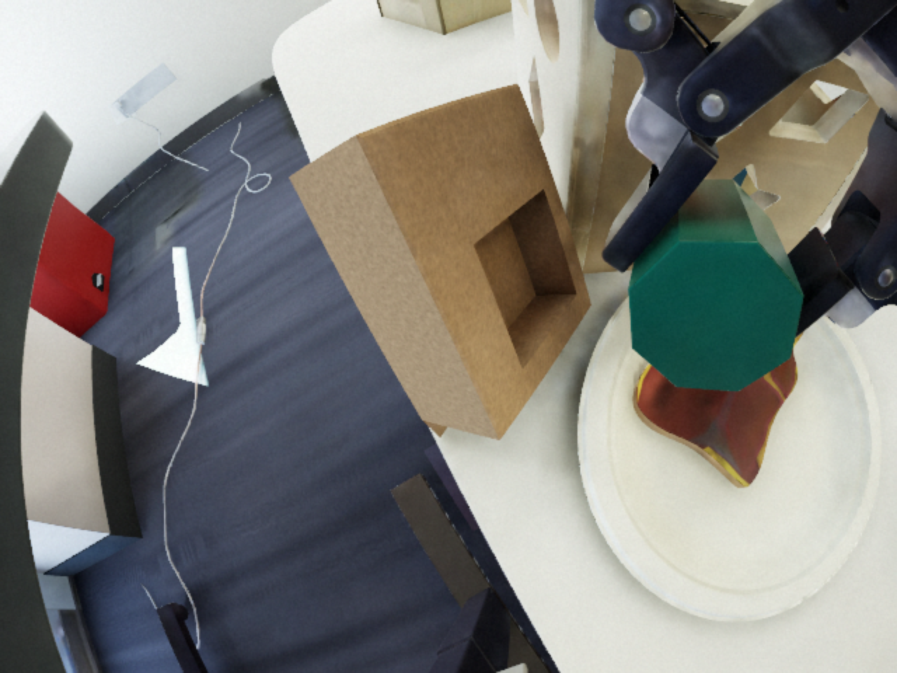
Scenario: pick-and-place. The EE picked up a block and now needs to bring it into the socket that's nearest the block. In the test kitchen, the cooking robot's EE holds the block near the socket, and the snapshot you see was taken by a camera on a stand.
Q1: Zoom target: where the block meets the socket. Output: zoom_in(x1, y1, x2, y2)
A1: zoom_in(367, 20, 897, 550)
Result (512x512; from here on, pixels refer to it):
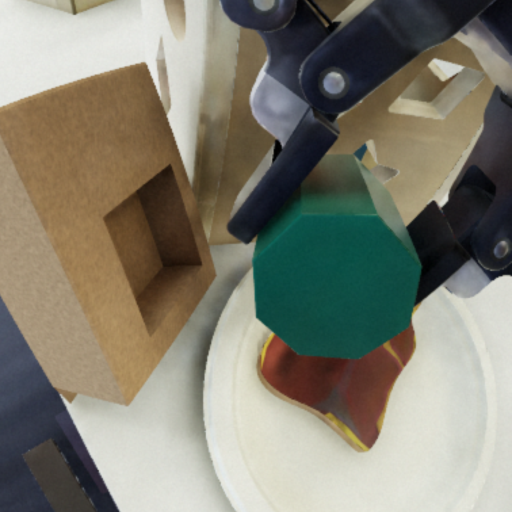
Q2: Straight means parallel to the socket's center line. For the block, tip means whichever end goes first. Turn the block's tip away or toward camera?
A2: away
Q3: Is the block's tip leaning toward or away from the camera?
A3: It's leaning toward the camera.
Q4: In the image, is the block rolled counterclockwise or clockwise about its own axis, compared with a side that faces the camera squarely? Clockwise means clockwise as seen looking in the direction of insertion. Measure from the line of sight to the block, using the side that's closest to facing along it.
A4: counterclockwise
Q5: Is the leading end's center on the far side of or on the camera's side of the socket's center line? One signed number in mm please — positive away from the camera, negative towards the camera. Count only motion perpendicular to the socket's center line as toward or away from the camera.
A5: -1.2
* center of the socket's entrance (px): (162, 245)
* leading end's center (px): (262, 247)
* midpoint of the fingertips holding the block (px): (302, 271)
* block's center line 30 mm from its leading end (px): (373, 250)
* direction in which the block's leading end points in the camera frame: [-0.84, -0.05, 0.54]
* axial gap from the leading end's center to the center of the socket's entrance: 32.5 mm
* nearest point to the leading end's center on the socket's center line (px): (263, 241)
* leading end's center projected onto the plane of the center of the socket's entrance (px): (160, 250)
